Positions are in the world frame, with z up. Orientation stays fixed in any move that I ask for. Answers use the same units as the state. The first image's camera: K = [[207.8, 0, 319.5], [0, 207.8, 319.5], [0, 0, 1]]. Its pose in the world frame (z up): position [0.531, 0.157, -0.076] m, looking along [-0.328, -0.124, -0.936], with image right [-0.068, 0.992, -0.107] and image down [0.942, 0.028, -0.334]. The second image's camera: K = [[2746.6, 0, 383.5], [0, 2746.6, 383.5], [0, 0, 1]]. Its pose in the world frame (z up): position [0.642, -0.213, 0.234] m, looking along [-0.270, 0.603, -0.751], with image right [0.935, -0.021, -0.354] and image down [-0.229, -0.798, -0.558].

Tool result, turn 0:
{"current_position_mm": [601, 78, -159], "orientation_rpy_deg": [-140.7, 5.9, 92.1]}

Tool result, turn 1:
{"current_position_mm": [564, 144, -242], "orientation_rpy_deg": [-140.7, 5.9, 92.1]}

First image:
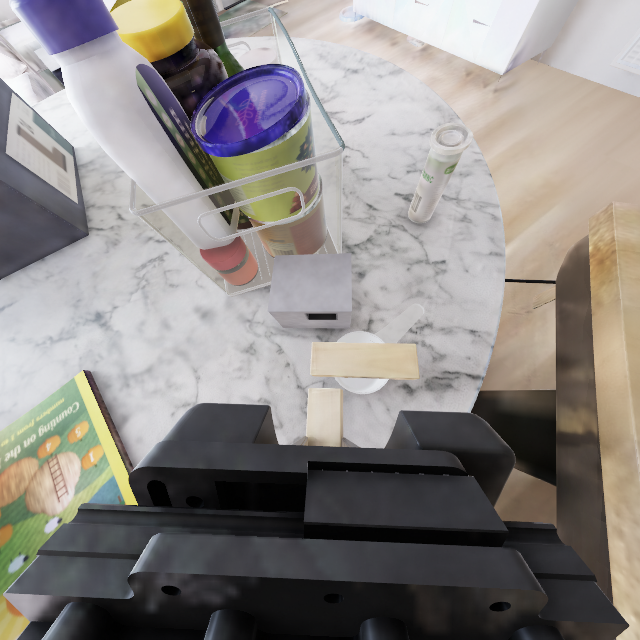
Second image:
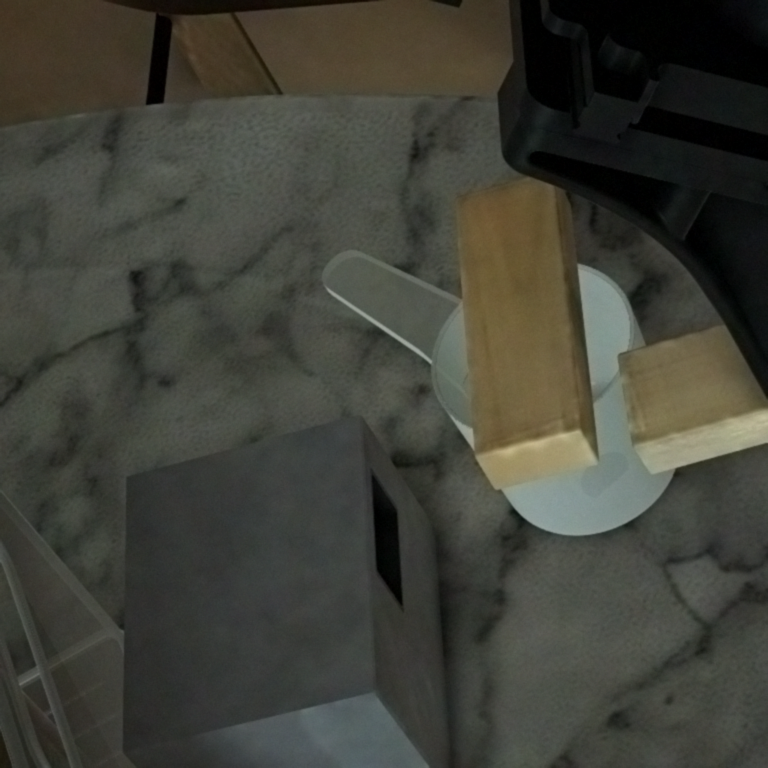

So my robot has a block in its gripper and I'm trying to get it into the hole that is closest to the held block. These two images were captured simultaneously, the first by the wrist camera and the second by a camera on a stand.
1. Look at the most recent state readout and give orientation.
[-140.7, 5.9, 92.1]
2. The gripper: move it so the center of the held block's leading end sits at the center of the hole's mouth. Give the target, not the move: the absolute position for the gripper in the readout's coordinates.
[501, 135, -255]
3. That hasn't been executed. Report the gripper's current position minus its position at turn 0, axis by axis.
[-37, 66, -83]
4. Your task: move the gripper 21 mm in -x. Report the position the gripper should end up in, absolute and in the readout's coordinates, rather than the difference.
[543, 144, -242]
